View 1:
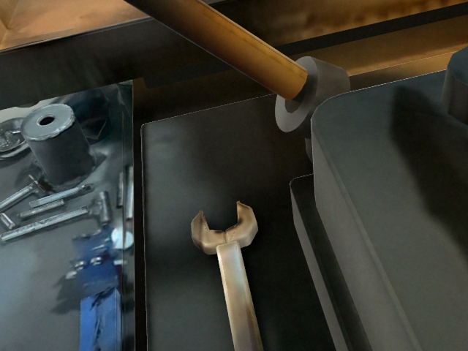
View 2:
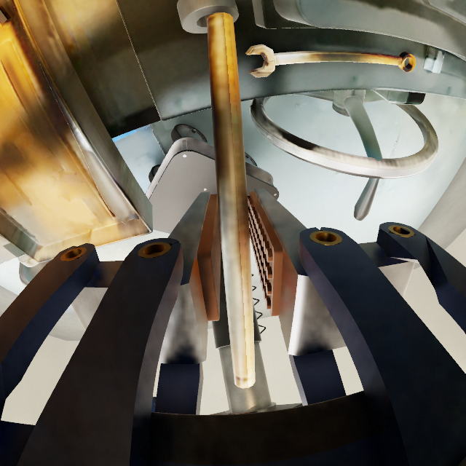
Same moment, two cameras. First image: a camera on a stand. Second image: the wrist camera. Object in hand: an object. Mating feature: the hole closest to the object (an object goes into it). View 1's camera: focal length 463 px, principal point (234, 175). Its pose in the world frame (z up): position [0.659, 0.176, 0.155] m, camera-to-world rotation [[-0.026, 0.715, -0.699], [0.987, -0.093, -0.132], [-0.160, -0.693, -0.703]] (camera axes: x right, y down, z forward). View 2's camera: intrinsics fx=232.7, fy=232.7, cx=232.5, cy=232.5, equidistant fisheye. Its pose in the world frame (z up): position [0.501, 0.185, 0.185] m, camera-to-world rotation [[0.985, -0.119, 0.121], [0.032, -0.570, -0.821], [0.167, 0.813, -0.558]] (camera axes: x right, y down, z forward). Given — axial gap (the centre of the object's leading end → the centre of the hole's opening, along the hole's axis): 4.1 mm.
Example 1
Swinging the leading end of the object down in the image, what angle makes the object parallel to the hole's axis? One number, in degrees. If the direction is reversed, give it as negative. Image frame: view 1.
-13
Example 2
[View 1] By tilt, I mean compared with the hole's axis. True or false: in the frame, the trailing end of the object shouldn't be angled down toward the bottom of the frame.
False
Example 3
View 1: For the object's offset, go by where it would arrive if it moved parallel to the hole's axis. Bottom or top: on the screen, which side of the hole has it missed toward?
top
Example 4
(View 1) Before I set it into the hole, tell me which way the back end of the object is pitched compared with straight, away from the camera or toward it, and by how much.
Away from the camera by 5°
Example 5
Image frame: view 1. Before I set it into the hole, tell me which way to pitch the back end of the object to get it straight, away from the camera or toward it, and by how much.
Toward the camera by 5°
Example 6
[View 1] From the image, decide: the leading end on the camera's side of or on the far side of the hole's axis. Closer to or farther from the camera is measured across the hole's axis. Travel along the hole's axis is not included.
Camera's side
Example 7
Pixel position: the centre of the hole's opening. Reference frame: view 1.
(295, 94)
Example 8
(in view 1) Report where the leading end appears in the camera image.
(296, 84)
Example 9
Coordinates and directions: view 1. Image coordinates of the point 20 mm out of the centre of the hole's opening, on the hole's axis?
(248, 79)
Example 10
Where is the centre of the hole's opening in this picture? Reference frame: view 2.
(210, 20)
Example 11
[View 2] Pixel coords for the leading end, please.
(219, 20)
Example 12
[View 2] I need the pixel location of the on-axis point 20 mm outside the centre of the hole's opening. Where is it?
(219, 51)
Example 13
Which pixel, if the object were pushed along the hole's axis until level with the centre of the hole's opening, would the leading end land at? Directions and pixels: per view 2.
(218, 13)
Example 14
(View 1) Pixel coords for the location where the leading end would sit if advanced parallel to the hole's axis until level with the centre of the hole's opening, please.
(305, 87)
